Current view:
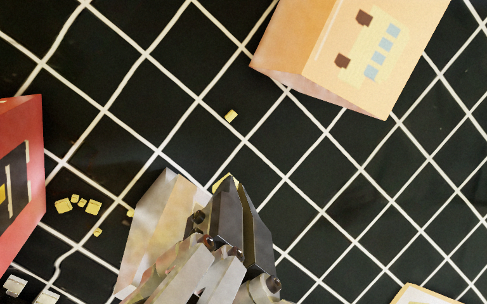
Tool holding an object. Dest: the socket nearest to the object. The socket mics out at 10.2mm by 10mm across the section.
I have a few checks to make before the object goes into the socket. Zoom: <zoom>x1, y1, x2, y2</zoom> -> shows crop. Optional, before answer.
<zoom>160, 150, 260, 250</zoom>
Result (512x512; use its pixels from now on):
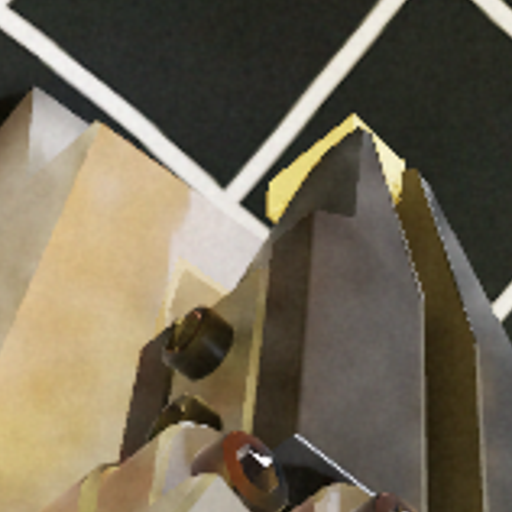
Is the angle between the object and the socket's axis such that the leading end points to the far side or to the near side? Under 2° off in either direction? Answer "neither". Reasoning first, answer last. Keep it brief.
Leading end at (294, 226)
10 mm back along its center line: (368, 167)
If it were straight, that would be at (358, 180)
The difference has a component of 19.4 px to the far side
At about 6.2 px/mm, that's 19.4 / 6.2 = 3.1 mm
Its back end leans asin(3.1 / 10) = 18° that way, so its leading end points to the near side
So: Near side
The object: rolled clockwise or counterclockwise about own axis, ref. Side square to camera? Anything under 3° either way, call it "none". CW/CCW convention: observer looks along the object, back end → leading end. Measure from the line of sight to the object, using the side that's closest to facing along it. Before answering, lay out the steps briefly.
Across its leading end, its midline runs from (268, 202) to (320, 250)
Square to the camera, that would run from (270, 196) to (318, 256)
So it's rolled about 25° counterclockwise
So: Counterclockwise
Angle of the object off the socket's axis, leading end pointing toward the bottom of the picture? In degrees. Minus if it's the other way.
3
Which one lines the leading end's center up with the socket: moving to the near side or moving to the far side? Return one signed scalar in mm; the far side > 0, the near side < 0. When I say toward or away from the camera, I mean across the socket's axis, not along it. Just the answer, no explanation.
0.6
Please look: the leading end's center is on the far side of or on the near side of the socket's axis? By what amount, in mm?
Near side, 0.6 mm
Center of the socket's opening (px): (208, 328)
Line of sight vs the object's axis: 68°
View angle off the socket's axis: 46°
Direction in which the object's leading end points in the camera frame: [-0.75, 0.61, 0.24]
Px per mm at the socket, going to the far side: 6.7
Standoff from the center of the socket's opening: 18.2 mm
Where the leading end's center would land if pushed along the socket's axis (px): (187, 304)
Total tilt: 18°
